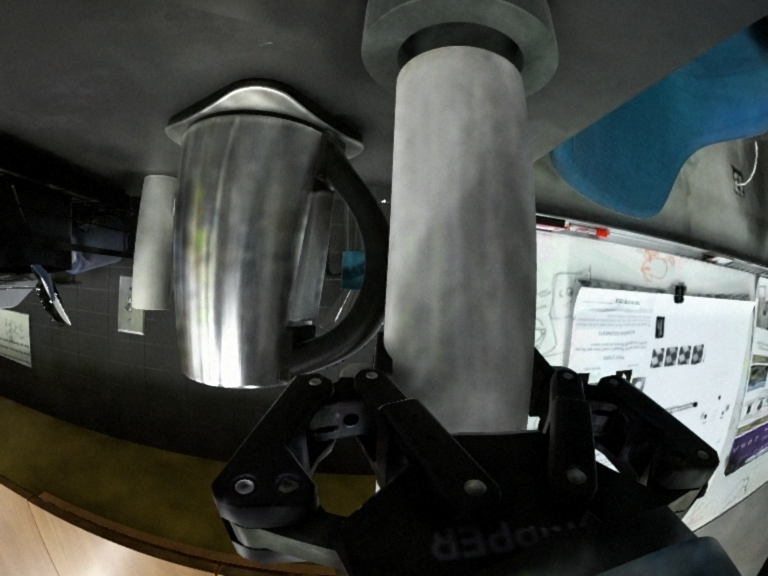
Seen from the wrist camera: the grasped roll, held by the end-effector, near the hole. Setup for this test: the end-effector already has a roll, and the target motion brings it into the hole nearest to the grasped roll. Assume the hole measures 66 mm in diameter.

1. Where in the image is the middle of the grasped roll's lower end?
x=459, y=86
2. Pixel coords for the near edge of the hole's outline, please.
x=458, y=21
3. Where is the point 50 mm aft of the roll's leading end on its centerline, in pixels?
x=462, y=172
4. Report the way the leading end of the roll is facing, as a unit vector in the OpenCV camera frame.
[0.05, -1.00, 0.08]
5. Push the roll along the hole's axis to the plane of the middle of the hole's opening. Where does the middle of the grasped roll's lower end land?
x=459, y=66
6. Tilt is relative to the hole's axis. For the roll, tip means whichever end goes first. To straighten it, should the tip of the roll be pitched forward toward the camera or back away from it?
The tip should be pitched forward toward the camera.
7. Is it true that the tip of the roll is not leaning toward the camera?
Yes
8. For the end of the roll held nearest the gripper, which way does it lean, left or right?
right
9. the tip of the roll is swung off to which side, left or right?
left
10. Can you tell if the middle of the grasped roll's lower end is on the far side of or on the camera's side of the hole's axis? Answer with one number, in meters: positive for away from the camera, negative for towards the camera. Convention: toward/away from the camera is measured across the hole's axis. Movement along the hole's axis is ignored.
0.0035
